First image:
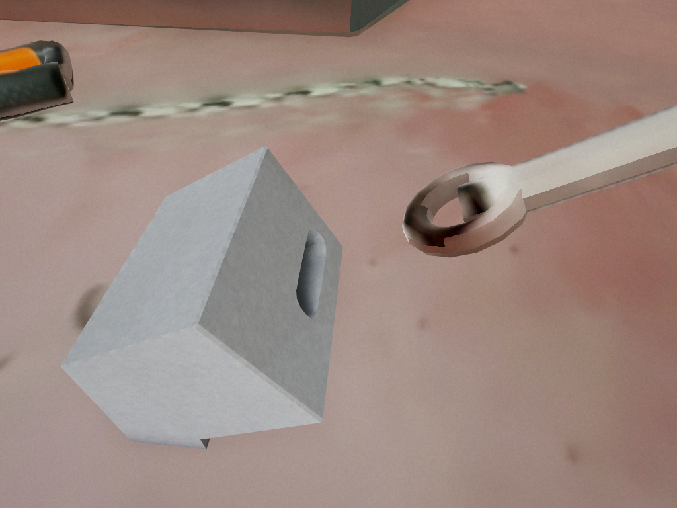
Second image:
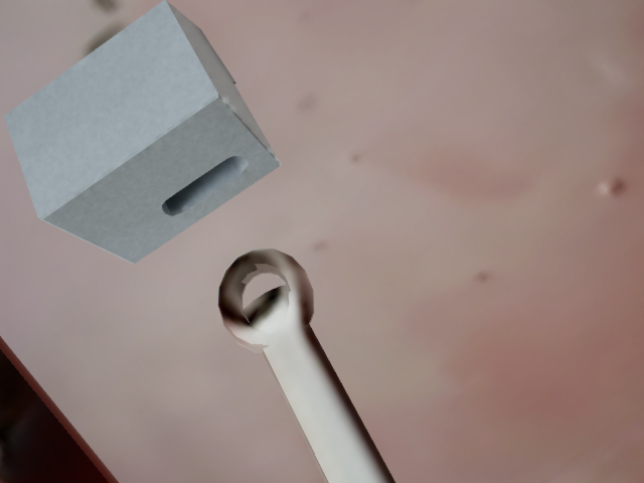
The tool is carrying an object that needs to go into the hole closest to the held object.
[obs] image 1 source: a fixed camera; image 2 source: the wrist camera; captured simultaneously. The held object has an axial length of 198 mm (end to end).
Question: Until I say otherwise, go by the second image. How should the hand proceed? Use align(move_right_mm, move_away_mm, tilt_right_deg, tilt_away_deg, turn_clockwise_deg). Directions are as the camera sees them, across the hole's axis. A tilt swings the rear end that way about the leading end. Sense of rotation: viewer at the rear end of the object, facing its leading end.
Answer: align(-0.3, 2.8, 0, 0, 0)
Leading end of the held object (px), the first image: (402, 228)
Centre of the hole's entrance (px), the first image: (312, 269)
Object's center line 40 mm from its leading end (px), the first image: (584, 167)
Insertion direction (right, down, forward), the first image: [-0.86, 0.29, 0.41]
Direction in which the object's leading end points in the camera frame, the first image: [-0.87, 0.29, 0.40]
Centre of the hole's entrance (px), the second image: (204, 186)
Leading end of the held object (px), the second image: (240, 255)
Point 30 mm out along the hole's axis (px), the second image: (245, 266)
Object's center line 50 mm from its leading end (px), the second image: (325, 418)
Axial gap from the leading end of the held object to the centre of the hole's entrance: 27.7 mm
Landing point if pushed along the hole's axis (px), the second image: (203, 180)
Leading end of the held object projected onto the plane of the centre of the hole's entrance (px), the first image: (308, 260)

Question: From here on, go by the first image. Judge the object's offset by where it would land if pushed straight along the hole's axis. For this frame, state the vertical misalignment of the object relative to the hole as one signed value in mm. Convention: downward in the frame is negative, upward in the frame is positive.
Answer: +2.7 mm

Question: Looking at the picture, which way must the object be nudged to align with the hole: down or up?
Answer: Down
